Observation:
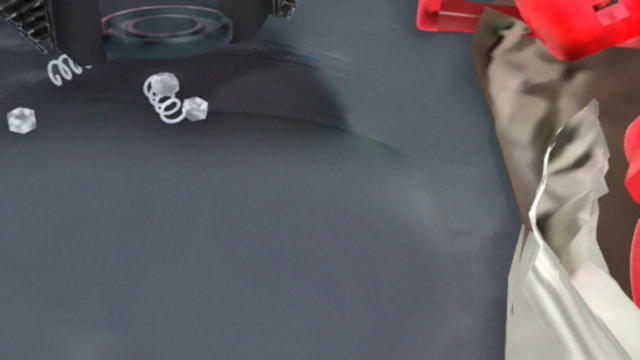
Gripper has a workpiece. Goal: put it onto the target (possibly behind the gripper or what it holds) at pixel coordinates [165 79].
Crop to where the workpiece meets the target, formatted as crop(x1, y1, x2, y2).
crop(60, 0, 280, 220)
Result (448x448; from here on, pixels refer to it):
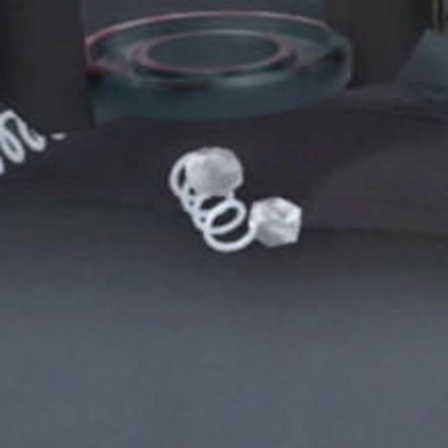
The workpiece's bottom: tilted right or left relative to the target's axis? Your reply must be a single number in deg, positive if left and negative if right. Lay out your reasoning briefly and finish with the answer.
Bottom at (216, 78)
10 mm back along its center line: (210, 21)
If it were straight, that would be at (215, 29)
The difference has a component of 4.7 px left
At about 5.96 px/mm, that's 4.7 / 5.96 = 0.8 mm
Its top leans asin(0.8 / 10) = 5° that way, so its bottom points right
=> -5
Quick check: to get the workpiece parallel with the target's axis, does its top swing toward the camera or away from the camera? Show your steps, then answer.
If it were straight, the workpiece would be seen about 55° from end-on
It's seen about 74° from end-on
Its top leans 74 - 55 = 19° away from the camera, so its bottom points toward the camera
=> Toward
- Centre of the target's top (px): (214, 161)
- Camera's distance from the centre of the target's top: 27.4 cm
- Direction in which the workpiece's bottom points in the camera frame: [-0.01, 0.89, 0.47]
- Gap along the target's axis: 17.9 mm
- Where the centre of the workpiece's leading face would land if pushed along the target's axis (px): (217, 159)
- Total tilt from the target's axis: 19°
